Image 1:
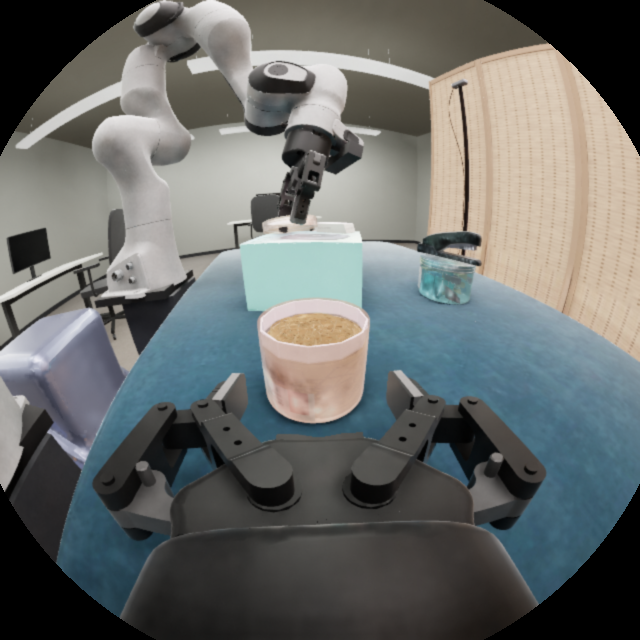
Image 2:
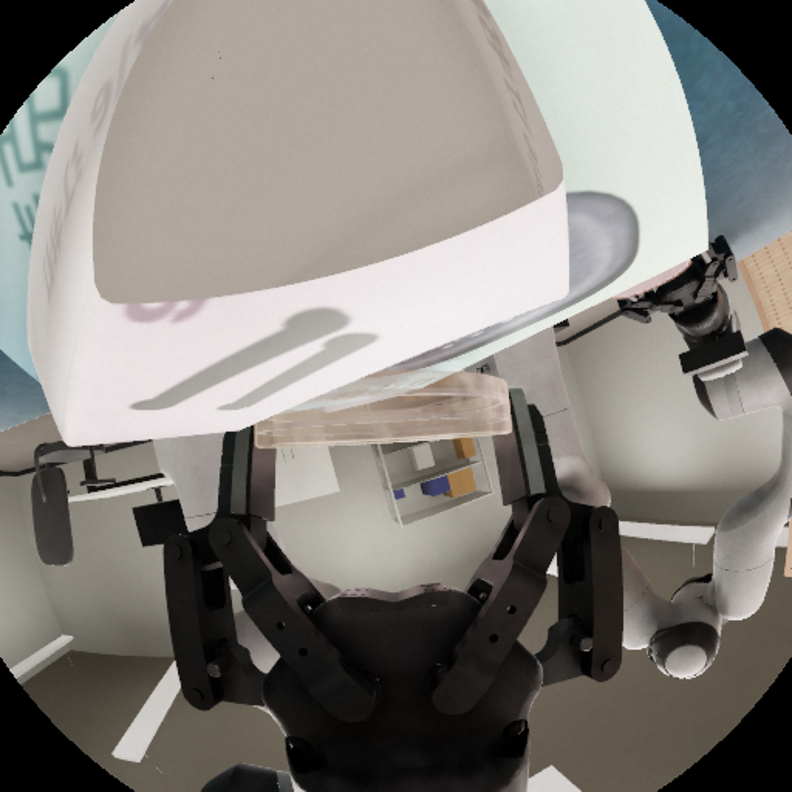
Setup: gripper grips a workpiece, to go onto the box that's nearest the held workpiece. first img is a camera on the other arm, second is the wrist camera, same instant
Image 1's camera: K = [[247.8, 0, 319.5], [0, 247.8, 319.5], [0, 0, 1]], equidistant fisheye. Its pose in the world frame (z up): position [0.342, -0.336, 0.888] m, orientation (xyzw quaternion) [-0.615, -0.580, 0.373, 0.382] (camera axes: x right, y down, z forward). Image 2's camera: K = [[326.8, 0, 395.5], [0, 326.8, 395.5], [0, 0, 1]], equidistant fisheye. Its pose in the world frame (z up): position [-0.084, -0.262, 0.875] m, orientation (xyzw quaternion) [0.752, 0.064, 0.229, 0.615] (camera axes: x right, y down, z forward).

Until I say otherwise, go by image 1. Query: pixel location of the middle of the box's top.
[308, 234]
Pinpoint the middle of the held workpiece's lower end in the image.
[290, 229]
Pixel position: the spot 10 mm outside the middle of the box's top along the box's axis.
[308, 228]
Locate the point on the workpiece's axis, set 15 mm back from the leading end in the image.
[289, 220]
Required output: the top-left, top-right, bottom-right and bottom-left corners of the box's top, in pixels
[239, 243], [274, 231], [359, 231], [362, 242]
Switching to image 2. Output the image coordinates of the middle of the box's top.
[371, 342]
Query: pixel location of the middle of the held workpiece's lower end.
[381, 398]
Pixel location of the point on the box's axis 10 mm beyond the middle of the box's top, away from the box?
[381, 379]
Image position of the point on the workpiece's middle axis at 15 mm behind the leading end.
[383, 442]
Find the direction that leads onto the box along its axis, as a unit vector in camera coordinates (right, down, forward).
[-0.27, -0.95, 0.14]
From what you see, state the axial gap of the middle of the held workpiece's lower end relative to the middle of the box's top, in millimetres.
10 mm
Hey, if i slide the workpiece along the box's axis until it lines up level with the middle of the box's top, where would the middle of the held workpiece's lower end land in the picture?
[373, 369]
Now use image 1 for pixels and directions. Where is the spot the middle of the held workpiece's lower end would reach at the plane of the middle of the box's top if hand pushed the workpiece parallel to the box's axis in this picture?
[290, 236]
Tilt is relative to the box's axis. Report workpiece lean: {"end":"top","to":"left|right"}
{"end":"top","to":"left"}
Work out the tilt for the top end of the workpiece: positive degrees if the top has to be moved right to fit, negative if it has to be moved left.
+4°
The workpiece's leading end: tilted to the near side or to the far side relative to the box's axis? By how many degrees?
near side, 11°
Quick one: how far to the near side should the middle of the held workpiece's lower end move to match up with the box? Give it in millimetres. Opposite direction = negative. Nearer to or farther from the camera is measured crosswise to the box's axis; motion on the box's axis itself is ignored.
-9
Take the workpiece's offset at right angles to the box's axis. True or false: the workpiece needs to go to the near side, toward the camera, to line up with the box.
False
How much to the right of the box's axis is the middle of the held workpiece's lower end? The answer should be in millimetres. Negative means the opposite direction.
-28
